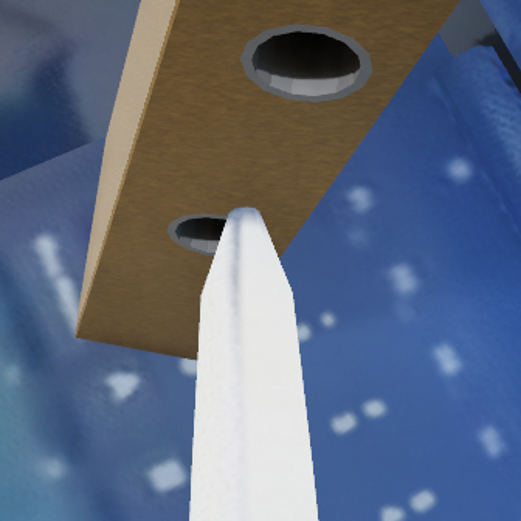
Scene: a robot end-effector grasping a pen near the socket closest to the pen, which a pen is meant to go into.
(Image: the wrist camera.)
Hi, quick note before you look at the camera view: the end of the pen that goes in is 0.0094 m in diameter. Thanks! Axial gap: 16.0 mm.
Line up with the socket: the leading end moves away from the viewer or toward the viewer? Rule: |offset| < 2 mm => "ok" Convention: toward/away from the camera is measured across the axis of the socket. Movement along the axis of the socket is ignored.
ok
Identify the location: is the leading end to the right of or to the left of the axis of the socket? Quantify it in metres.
Left, 0.0041 m
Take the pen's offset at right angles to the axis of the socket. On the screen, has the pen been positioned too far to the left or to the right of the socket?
It has been positioned too far to the left.
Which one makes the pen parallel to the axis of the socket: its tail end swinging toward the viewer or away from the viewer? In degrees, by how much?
Away, 1°
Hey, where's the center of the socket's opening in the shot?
(306, 65)
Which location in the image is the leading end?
(244, 214)
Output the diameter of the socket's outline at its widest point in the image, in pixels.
110 px
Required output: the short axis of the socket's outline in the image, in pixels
63 px
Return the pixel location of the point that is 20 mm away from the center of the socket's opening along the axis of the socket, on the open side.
(282, 257)
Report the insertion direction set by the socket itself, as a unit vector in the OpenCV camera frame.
[0.13, -0.97, 0.21]
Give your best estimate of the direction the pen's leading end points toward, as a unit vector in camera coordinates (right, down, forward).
[-0.02, -0.97, 0.23]
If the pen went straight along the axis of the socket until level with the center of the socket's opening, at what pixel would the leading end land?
(264, 62)
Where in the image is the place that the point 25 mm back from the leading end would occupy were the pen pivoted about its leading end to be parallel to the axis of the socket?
(211, 471)
